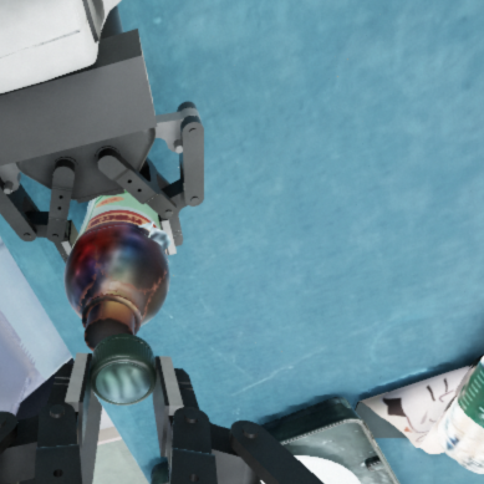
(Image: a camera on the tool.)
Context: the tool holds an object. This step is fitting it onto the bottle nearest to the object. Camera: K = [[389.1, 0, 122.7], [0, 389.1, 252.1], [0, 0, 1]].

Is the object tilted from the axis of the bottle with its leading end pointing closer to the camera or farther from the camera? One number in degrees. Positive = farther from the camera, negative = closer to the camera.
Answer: 1
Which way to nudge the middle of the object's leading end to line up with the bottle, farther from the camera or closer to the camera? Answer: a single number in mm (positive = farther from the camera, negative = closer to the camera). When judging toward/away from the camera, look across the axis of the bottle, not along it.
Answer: 3
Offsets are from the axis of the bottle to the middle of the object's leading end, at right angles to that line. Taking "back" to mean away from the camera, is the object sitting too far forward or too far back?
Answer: too far forward
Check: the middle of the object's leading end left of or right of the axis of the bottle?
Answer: Right
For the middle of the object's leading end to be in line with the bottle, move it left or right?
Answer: Left
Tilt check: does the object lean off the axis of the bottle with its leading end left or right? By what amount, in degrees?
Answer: 3 deg left
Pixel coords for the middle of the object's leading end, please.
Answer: [123, 357]
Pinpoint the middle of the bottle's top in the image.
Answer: [108, 337]
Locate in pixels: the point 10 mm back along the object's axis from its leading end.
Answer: [123, 373]
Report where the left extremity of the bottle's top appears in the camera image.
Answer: [83, 335]
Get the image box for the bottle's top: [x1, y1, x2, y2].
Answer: [84, 317, 133, 356]
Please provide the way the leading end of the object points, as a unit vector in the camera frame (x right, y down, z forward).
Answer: [0.00, -0.45, 0.89]
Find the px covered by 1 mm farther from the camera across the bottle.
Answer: 1.6
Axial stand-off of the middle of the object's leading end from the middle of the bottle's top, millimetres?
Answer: 16 mm
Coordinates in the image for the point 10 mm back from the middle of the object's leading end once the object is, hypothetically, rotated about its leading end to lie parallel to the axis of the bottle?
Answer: [121, 373]
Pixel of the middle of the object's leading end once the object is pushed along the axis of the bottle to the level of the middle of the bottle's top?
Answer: [124, 334]
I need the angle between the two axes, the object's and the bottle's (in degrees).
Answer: 3
